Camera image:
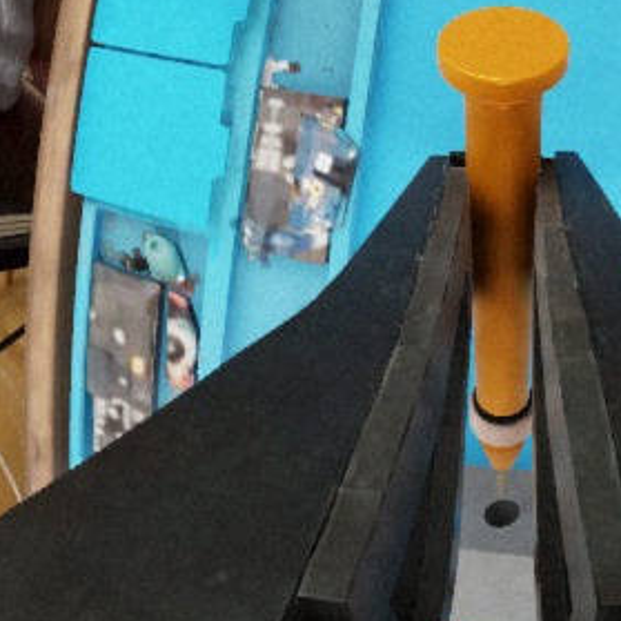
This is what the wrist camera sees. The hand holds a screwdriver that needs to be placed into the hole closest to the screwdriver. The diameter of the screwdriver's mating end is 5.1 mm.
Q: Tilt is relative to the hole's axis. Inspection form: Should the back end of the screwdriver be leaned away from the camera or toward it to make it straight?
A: The back end should be leaned 17.0° away from the camera.
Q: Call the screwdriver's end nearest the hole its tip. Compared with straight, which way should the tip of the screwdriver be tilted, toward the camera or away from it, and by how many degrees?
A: Toward the camera, 17.0°
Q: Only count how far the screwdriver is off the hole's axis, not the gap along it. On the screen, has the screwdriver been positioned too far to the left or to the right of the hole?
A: It has been positioned too far to the right.
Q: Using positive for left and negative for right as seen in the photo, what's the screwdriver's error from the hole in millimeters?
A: -1 mm
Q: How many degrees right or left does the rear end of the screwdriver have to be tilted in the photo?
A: 7.6° left.
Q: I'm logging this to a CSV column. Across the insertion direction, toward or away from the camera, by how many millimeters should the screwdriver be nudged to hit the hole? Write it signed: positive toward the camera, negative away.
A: -1
